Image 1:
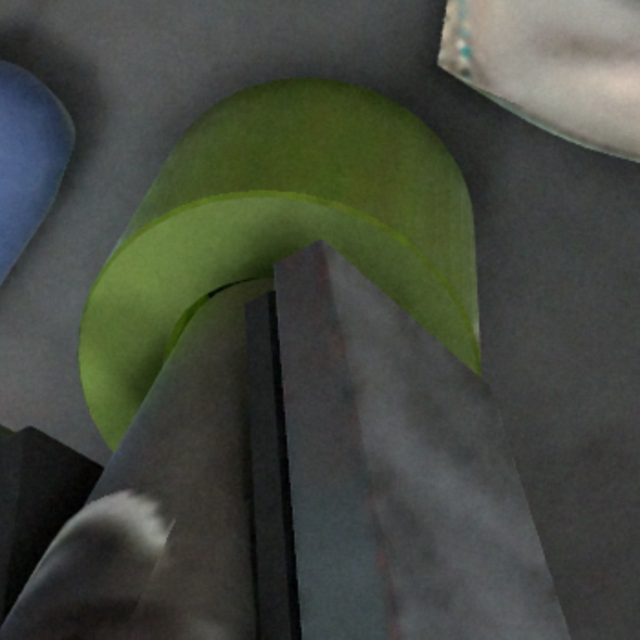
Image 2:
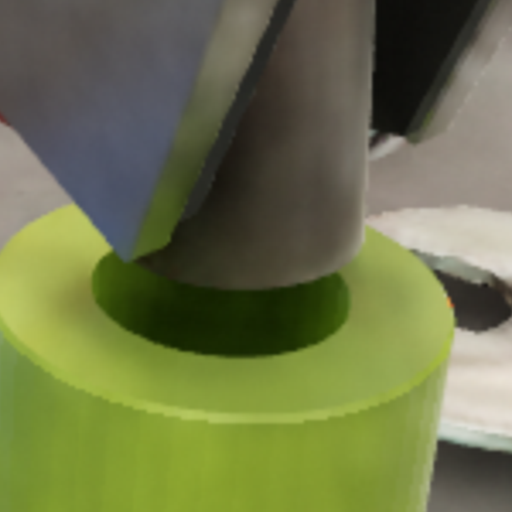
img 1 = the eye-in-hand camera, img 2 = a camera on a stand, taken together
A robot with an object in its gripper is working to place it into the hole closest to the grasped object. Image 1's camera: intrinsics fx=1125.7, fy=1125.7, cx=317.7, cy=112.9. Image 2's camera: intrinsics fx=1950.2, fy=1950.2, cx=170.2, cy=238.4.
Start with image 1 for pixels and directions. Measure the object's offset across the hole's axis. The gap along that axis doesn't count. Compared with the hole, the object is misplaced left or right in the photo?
Right
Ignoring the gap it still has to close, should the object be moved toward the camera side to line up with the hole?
No
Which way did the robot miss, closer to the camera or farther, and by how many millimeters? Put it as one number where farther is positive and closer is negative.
-3 mm
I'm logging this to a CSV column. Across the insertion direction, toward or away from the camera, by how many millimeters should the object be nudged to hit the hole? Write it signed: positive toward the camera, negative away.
-3
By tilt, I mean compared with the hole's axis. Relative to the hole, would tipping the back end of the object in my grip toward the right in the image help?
Yes
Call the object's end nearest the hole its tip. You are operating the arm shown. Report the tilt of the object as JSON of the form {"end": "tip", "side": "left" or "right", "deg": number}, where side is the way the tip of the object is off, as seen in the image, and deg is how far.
{"end": "tip", "side": "right", "deg": 4.5}
